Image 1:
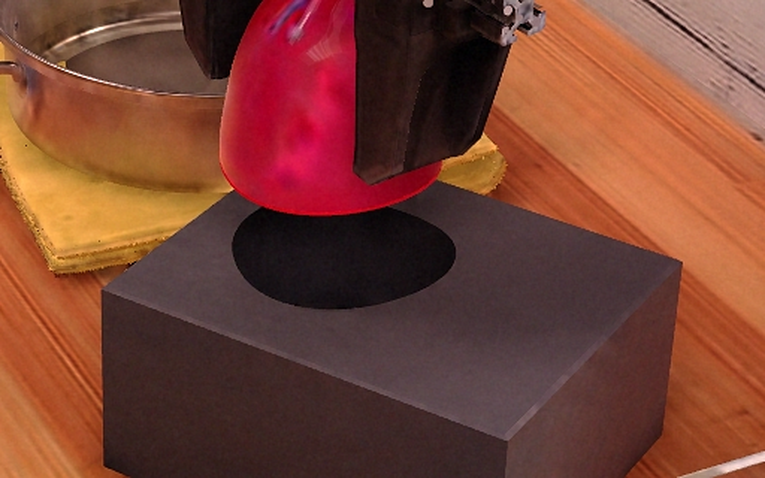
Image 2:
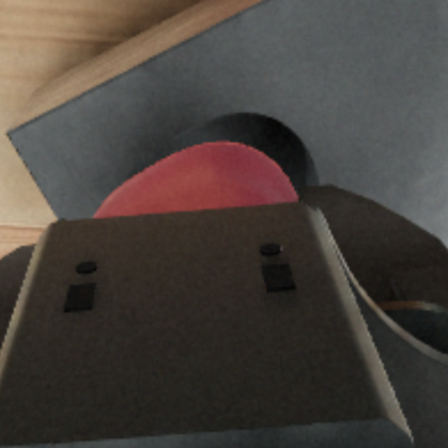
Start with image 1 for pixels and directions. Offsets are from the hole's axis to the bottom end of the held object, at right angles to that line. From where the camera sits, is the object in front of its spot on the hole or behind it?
behind

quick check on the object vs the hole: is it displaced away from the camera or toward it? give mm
away from the camera, 4 mm

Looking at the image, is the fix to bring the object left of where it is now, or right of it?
The fix is to bring it right.
